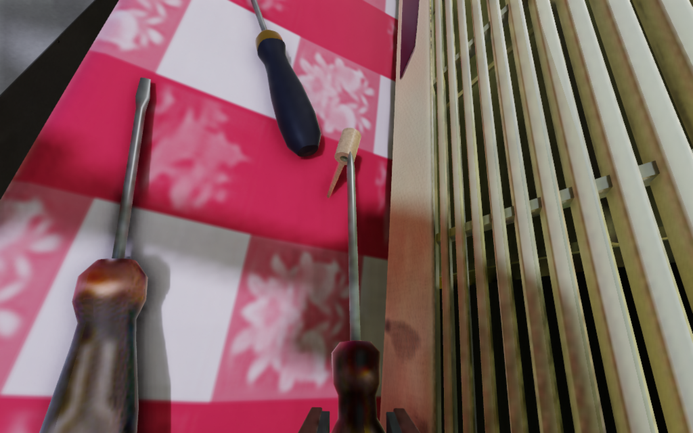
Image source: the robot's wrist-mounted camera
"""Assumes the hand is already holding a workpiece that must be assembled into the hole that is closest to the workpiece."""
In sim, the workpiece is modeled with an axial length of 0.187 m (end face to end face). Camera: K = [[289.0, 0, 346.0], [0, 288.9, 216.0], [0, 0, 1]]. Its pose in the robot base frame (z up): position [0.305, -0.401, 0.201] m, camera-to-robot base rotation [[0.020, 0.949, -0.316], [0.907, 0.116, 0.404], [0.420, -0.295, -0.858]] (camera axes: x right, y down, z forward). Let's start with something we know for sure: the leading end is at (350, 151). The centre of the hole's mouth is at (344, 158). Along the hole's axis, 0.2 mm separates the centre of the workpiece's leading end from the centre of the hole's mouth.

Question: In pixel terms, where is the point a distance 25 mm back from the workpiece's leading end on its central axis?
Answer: (351, 187)
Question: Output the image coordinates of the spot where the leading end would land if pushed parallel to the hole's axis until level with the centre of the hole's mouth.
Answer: (350, 151)
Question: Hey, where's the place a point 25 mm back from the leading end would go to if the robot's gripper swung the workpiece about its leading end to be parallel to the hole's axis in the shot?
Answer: (339, 186)
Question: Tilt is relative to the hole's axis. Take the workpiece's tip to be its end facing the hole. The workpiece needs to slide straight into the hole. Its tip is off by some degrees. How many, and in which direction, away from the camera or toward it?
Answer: 3 degrees, away from the camera.
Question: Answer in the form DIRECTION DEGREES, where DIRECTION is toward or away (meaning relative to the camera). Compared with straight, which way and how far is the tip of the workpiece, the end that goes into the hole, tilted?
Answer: away 3
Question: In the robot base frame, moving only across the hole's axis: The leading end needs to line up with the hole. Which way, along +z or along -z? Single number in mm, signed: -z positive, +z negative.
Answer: 9
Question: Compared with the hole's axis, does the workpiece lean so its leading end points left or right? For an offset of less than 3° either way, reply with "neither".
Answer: Left
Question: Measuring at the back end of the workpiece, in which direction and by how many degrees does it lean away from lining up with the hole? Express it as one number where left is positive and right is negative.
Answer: -14°
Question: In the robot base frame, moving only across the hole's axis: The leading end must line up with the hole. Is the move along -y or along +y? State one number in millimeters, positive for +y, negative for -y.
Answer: 0
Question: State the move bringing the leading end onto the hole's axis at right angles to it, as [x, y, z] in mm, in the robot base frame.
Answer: [0.1, 0.3, -9.3]
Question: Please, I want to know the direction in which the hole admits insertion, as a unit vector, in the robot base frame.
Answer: [-0.96, 0.28, 0.00]
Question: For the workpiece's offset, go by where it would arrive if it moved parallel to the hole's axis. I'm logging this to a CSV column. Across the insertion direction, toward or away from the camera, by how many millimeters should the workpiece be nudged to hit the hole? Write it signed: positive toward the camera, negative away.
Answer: -9
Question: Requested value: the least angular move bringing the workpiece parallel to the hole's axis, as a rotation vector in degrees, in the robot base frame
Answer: [2, 6, -13]
